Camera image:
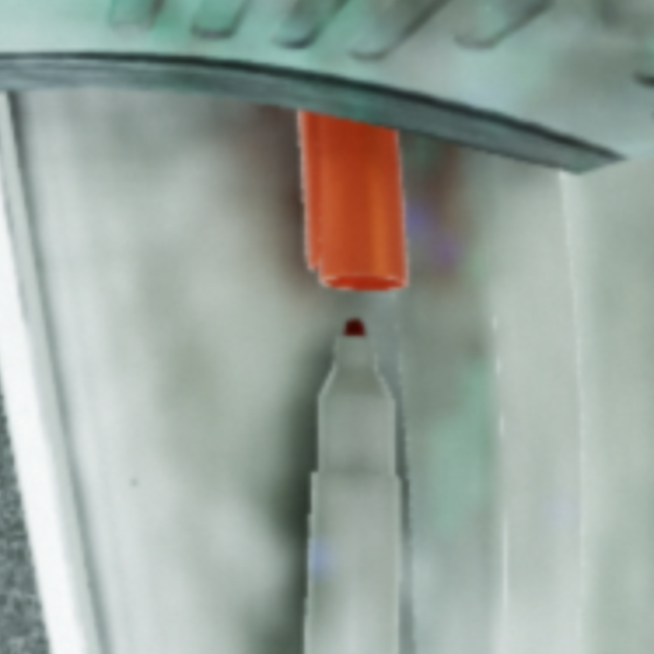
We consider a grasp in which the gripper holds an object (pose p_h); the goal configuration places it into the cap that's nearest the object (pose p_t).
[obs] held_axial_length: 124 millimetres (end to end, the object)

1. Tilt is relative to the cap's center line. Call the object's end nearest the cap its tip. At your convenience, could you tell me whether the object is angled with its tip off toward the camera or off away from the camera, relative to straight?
Away
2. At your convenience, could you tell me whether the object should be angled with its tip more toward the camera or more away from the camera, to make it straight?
Toward
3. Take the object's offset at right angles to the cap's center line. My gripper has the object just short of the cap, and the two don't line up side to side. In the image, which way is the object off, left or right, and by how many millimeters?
Left, 2 mm
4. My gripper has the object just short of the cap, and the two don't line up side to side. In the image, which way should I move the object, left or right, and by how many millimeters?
Right, 2 mm
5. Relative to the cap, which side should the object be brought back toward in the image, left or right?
Right
